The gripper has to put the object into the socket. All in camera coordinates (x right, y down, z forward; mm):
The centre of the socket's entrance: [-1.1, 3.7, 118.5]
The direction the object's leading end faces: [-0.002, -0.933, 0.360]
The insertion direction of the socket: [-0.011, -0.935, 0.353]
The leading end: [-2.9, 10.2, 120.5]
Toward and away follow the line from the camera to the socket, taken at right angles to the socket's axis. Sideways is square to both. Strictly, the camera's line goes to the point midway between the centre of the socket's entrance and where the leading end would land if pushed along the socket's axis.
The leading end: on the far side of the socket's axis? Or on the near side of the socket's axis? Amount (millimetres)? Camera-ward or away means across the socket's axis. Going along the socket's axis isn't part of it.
Far side, 4.2 mm

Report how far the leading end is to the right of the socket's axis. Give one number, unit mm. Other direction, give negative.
-1.8

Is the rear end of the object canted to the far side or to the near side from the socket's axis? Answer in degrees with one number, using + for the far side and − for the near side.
0

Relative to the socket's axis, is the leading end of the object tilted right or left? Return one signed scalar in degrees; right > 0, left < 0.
1
